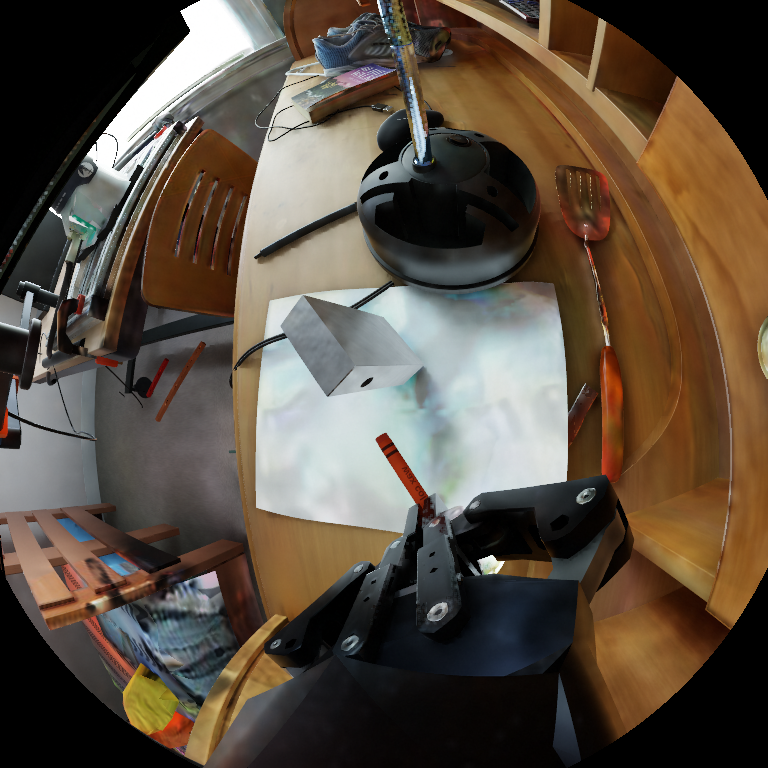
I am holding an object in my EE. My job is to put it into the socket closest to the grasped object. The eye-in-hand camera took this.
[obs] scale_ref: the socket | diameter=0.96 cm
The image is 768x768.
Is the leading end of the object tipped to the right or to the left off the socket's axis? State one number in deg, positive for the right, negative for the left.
4

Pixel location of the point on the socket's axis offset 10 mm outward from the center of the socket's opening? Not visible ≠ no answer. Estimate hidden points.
[376, 395]

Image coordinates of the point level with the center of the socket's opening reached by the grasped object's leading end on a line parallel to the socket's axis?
[349, 393]

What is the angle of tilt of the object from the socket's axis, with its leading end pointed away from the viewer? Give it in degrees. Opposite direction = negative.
3

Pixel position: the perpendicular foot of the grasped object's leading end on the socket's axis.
[398, 423]

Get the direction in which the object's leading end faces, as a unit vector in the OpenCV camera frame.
[-0.53, -0.79, 0.31]

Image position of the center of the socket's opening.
[366, 382]

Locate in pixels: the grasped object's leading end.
[380, 435]

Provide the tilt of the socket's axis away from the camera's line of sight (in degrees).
73°

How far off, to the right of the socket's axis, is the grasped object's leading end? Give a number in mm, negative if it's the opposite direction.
-12.4

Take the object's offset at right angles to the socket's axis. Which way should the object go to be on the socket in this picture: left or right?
right

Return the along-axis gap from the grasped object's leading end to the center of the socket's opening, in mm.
31.1 mm

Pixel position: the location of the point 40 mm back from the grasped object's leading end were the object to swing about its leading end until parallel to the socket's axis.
[423, 491]

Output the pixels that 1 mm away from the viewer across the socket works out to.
0.5
